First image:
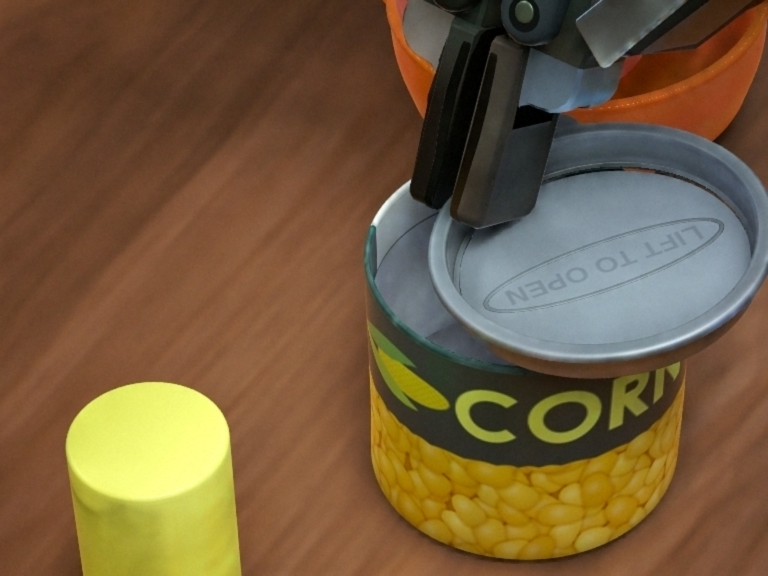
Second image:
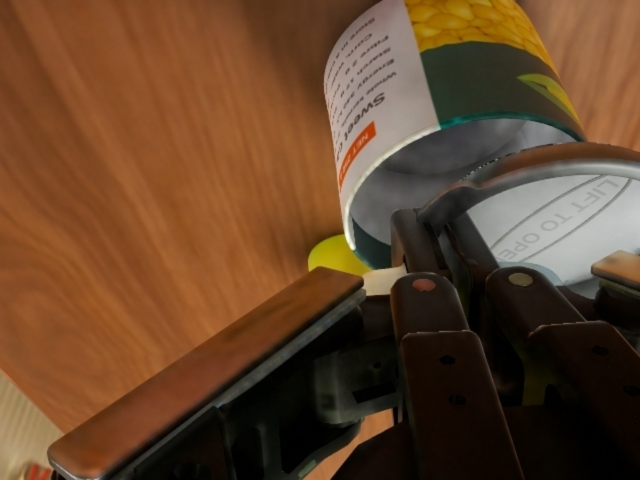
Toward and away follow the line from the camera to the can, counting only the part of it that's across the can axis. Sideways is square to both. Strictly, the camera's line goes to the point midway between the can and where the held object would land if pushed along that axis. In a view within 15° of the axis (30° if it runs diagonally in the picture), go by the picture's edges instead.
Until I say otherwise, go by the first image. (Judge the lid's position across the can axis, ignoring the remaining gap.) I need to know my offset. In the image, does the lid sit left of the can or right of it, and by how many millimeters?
Right of it, 14.8 mm

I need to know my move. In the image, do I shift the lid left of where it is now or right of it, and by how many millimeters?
Left of it, 14.8 mm

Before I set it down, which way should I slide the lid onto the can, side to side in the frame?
Left

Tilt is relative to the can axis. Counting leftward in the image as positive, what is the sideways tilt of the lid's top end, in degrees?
7°

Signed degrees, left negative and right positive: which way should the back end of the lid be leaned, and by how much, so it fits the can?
+7°

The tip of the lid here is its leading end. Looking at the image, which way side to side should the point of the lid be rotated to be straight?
Left

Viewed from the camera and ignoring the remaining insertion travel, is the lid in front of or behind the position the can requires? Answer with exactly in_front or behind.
in_front

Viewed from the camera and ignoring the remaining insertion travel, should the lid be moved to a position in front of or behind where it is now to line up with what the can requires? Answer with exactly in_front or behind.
behind

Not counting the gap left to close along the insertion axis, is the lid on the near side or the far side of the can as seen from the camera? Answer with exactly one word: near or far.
near
